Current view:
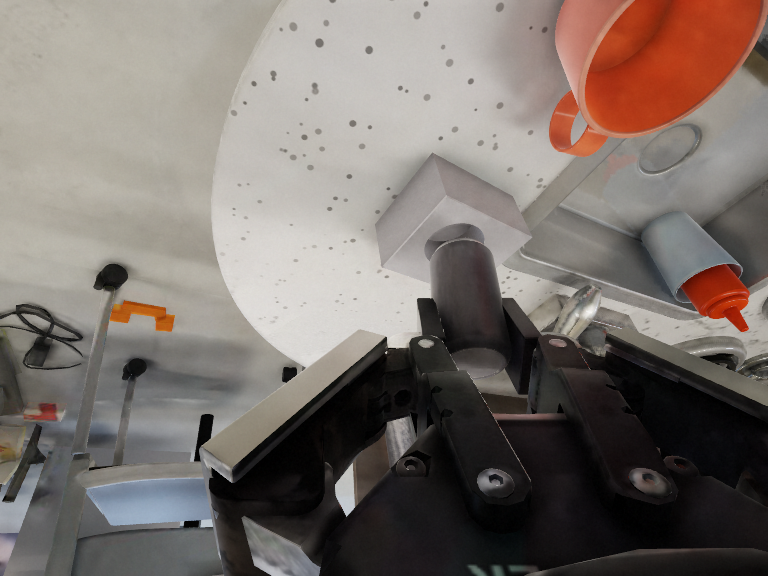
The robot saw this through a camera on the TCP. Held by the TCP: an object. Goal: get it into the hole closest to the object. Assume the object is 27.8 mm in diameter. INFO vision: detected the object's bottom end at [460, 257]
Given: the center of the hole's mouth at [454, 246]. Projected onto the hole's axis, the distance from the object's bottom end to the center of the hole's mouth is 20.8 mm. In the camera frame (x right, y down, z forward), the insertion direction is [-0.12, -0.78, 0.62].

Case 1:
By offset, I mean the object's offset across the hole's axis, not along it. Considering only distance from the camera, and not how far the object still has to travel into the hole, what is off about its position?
It is too close to the camera
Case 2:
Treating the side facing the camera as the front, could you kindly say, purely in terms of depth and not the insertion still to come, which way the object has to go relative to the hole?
Toward the back
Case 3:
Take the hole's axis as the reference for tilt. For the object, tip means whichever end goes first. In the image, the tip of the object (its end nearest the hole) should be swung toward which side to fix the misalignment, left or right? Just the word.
left
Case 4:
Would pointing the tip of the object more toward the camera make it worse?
No
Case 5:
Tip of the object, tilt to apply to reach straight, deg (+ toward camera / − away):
6°
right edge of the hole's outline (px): [484, 236]
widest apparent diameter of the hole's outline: 62 px
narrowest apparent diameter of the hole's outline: 40 px
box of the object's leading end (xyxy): [432, 236, 489, 276]
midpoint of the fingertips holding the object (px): [463, 315]
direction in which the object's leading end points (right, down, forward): [0.03, -0.75, 0.66]
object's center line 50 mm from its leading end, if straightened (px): [491, 357]
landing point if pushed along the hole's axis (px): [450, 225]
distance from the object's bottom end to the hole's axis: 15.0 mm
